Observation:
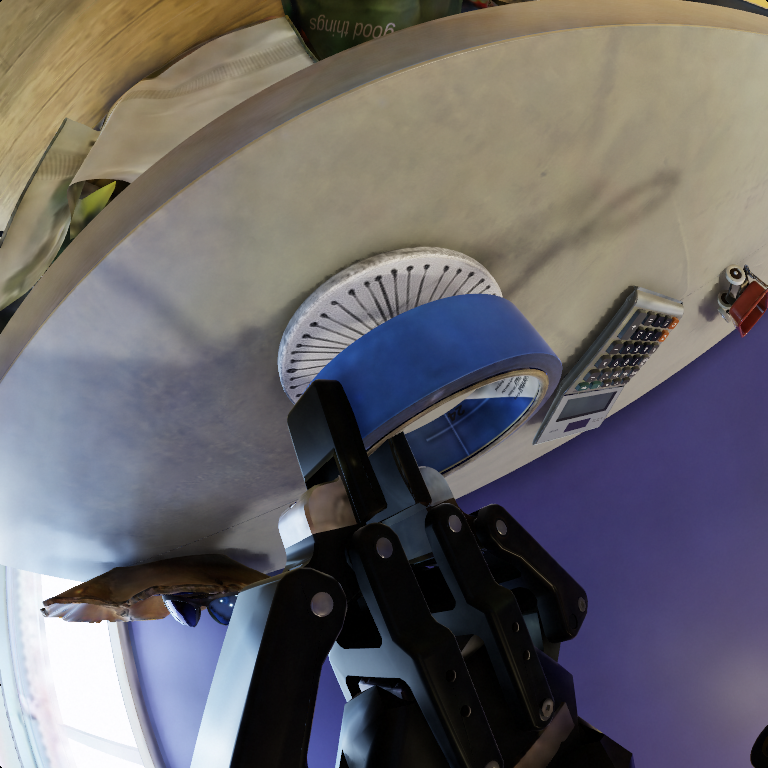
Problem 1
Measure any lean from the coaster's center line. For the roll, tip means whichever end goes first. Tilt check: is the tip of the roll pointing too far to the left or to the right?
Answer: left

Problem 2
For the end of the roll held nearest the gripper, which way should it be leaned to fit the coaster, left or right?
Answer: left

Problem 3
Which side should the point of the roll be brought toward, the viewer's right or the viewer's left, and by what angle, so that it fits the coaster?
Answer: The viewer's right, 4°

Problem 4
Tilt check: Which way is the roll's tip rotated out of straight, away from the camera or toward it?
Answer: The tip is rotated 5° toward the camera.

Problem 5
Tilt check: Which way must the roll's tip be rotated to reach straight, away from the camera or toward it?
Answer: The tip must be rotated 5° away from the camera.

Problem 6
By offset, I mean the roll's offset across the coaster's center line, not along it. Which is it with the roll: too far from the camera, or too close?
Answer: Too close to the camera, 11 mm.

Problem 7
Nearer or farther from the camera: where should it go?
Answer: farther

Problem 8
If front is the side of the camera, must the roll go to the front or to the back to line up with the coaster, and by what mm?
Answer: To the back, 11 mm.
